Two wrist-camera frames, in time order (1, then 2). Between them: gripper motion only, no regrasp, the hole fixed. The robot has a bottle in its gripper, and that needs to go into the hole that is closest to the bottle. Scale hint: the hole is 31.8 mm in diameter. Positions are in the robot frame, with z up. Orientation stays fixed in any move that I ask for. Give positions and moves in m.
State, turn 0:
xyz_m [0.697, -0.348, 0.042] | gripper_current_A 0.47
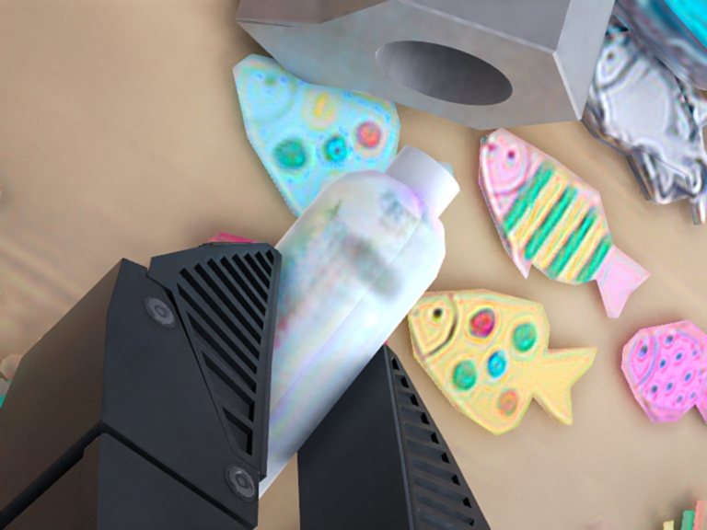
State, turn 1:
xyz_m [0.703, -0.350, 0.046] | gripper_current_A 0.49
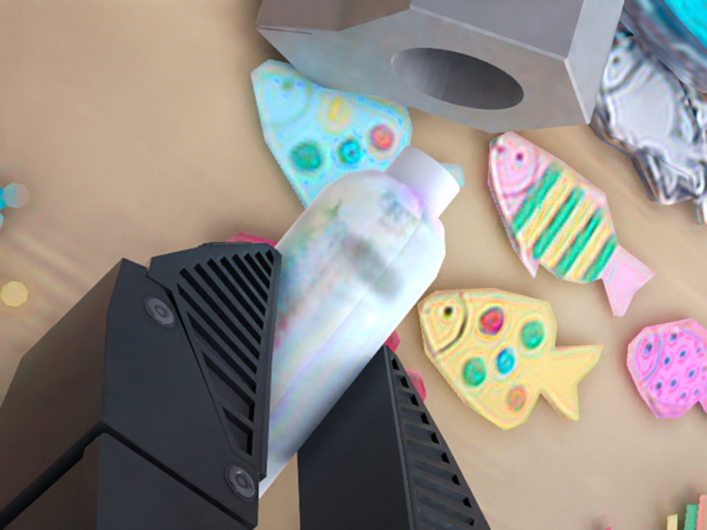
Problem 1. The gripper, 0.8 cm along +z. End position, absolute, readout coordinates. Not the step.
[0.703, -0.350, 0.054]
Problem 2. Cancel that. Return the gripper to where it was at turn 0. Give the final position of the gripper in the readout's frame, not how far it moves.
[0.697, -0.348, 0.042]
